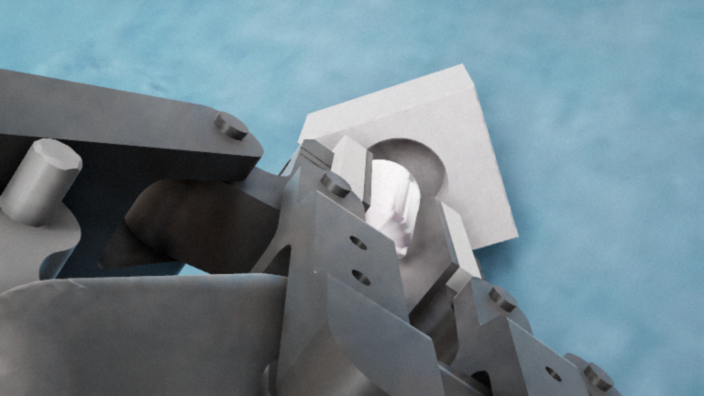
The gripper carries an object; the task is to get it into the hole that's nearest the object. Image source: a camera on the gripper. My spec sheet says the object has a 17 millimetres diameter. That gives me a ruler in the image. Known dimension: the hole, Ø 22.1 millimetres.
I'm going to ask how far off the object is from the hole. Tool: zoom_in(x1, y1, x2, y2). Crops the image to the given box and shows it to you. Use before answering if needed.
zoom_in(280, 10, 540, 270)
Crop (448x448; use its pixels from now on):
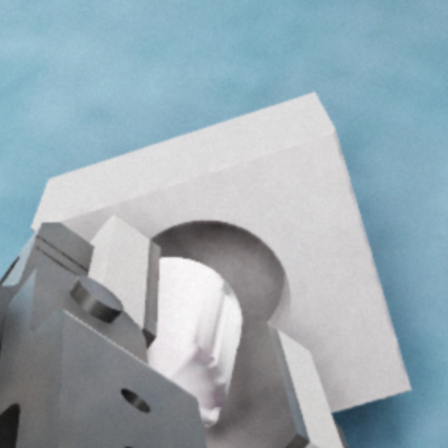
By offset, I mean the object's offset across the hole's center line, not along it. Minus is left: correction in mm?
4 mm
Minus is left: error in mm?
-4 mm
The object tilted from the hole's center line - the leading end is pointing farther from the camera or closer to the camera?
Closer
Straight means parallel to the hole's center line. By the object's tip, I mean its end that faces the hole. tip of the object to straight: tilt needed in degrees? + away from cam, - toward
+9°
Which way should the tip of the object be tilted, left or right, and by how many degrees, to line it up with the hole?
Left, 6 degrees
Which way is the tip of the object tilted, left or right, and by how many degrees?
Right, 6 degrees
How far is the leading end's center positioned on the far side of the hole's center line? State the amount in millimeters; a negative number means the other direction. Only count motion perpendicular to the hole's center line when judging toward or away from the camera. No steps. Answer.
0
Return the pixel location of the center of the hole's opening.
(204, 302)
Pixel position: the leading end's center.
(174, 318)
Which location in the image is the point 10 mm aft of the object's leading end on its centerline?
(165, 358)
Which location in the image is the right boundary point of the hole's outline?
(290, 299)
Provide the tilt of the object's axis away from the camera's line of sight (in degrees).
29°
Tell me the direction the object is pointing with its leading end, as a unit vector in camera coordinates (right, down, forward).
[0.13, -0.48, 0.87]
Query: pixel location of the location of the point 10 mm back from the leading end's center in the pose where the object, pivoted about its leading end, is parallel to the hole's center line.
(173, 346)
